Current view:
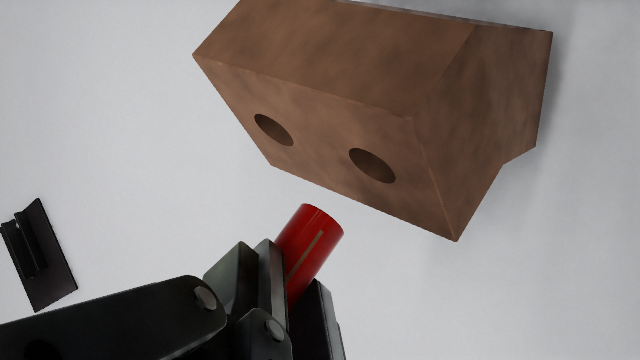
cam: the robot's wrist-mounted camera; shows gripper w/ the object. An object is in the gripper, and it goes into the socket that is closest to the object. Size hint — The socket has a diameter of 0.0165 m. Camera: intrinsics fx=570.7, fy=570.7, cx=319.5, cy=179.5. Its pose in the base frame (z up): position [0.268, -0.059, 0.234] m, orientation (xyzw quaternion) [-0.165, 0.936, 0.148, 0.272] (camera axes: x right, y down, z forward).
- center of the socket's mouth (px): (371, 166)
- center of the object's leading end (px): (322, 219)
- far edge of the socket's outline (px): (365, 174)
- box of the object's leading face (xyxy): [300, 202, 344, 235]
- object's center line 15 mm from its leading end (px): (293, 260)
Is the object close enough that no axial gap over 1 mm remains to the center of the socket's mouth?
no
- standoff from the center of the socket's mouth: 21.8 mm
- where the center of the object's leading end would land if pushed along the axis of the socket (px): (362, 162)
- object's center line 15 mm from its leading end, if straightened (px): (293, 261)
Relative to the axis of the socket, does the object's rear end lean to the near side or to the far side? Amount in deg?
near side, 1°
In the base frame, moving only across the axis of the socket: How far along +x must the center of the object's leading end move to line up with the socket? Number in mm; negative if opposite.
-3.5
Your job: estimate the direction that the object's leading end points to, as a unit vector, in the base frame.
[0.00, -0.70, -0.72]
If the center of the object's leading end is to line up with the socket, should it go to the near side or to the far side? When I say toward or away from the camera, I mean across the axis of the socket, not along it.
near side
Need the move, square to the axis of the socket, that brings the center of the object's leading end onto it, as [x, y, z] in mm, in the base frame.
[-3.5, -0.3, 0.3]
